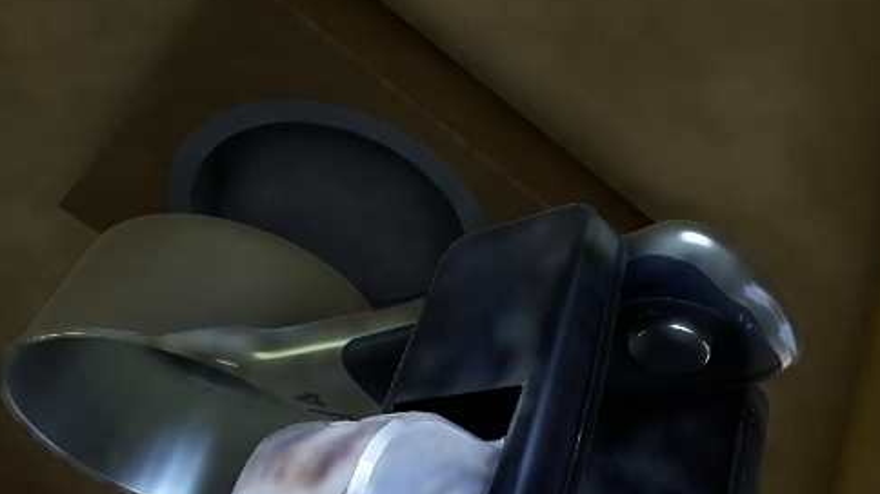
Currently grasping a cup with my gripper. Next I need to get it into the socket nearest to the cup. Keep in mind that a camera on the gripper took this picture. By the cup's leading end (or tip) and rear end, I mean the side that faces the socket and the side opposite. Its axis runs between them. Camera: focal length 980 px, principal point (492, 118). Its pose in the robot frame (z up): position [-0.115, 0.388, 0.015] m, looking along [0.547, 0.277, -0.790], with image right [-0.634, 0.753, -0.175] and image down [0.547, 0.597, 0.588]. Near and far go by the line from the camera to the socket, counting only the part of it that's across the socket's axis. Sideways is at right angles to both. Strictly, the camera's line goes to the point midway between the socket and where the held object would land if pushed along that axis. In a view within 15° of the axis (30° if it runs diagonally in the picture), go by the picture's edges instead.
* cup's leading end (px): (241, 309)
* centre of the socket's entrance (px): (327, 236)
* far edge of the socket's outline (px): (287, 317)
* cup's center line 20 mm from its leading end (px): (193, 412)
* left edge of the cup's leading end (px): (93, 250)
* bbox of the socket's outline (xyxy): [190, 122, 467, 334]
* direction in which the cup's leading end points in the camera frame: [0.20, -0.69, 0.70]
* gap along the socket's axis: 27.1 mm
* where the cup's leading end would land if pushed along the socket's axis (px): (293, 207)
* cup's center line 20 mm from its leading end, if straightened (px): (193, 403)
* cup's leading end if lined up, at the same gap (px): (280, 341)
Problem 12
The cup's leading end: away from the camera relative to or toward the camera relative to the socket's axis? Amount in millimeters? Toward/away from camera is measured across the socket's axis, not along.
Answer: toward, 3.7 mm
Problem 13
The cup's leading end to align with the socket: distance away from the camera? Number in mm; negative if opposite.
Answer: 3.7
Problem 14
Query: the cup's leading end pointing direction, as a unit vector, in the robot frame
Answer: [-0.12, -0.07, -0.99]
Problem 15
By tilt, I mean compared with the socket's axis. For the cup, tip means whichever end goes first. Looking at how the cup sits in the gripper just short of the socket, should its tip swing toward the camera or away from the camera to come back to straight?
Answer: Its tip should swing 8° away from the camera.
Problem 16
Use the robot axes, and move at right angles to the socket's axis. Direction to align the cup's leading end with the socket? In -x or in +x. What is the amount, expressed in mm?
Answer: +x, 1.3 mm
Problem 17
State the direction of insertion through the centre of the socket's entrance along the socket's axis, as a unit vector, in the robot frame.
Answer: [0.00, 0.00, -1.00]
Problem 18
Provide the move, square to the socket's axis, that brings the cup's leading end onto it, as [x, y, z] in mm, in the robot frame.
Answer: [1.3, 9.3, 0.0]
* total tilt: 8 degrees
